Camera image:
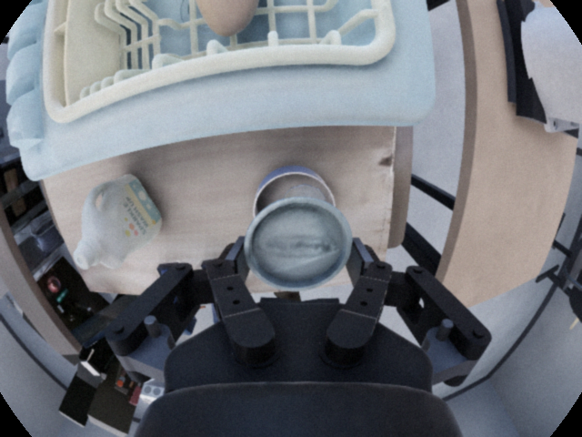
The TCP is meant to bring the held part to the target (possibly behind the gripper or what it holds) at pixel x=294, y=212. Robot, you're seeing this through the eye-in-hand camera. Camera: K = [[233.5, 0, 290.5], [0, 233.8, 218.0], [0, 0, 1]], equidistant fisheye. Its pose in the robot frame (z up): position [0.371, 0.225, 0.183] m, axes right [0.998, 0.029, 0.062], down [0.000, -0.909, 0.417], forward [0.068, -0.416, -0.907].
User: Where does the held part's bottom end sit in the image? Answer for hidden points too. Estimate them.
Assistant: (297, 243)
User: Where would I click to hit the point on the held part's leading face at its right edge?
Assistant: (341, 234)
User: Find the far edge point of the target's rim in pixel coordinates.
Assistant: (300, 246)
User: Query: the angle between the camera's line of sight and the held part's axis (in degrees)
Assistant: 30°
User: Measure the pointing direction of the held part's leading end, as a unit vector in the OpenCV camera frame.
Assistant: [-0.08, -0.40, 0.91]
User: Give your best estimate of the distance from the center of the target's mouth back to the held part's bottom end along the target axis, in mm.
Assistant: 34 mm
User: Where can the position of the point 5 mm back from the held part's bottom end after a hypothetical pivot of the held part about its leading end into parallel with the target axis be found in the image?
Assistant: (298, 247)
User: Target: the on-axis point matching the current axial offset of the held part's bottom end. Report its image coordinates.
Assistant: (299, 235)
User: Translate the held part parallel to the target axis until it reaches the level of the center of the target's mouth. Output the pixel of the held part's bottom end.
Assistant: (293, 219)
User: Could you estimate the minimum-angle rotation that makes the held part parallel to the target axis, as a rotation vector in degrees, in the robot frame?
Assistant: [1, -1, 0]
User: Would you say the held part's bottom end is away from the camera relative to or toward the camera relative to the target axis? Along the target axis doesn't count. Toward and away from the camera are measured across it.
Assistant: Away
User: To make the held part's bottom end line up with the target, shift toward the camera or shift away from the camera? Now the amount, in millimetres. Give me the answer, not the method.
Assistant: Toward, 6 mm
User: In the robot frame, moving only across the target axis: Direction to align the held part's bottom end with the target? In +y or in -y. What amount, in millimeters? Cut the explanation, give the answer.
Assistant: +y, 6 mm
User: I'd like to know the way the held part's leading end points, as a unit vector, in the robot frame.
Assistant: [-0.02, -0.02, -1.00]
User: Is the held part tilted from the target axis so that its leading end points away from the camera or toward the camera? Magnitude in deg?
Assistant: Away, 1°
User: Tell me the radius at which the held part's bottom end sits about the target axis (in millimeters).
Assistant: 6 mm
